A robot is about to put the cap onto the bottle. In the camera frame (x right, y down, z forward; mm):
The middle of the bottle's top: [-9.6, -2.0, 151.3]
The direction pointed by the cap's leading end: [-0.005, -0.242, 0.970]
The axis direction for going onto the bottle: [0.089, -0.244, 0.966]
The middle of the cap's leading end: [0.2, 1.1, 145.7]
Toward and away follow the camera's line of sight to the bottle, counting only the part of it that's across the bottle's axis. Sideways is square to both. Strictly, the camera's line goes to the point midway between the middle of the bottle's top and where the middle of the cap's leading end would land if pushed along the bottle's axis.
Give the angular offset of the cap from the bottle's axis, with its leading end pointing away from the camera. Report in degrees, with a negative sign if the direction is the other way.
2
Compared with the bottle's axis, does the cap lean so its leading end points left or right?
Left
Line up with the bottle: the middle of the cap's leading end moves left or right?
Left
